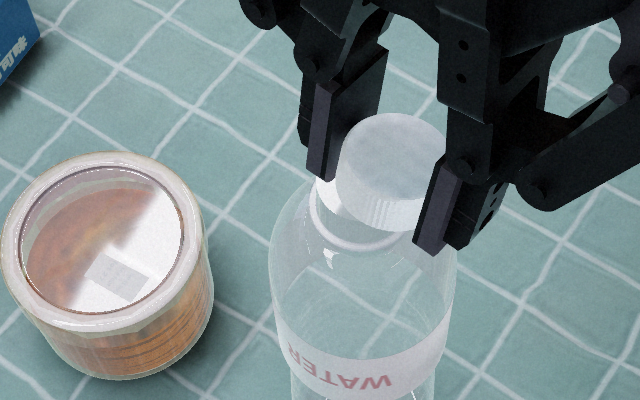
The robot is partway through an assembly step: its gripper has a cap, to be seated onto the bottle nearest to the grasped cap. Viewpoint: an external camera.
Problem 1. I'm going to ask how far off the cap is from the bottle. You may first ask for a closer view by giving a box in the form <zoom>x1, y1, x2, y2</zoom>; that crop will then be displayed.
<zoom>240, 120, 490, 370</zoom>
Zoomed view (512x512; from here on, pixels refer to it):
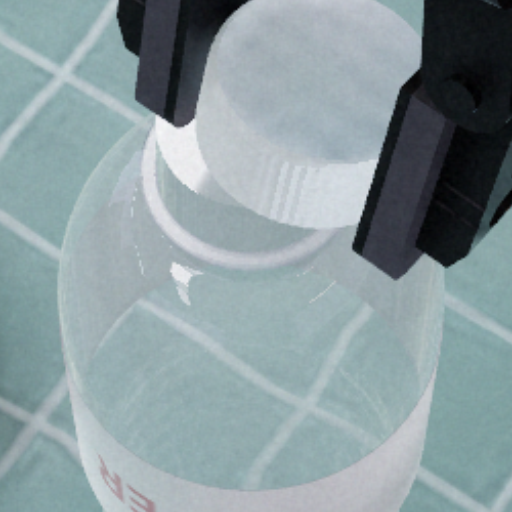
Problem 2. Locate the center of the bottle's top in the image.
(250, 121)
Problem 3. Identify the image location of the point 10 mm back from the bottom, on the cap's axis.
(320, 88)
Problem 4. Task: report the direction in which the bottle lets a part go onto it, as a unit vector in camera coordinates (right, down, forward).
[0.03, 0.48, 0.88]
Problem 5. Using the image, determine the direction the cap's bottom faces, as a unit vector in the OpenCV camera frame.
[-0.10, 0.58, 0.81]
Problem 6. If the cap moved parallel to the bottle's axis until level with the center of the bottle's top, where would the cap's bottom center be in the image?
(308, 152)
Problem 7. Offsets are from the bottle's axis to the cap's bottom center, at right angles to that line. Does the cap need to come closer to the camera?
No.
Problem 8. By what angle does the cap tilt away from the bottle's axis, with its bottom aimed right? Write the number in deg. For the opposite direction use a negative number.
-7
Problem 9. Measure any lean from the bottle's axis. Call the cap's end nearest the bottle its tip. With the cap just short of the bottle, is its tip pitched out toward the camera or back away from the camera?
Out toward the camera
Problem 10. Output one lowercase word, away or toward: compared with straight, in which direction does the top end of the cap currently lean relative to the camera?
away
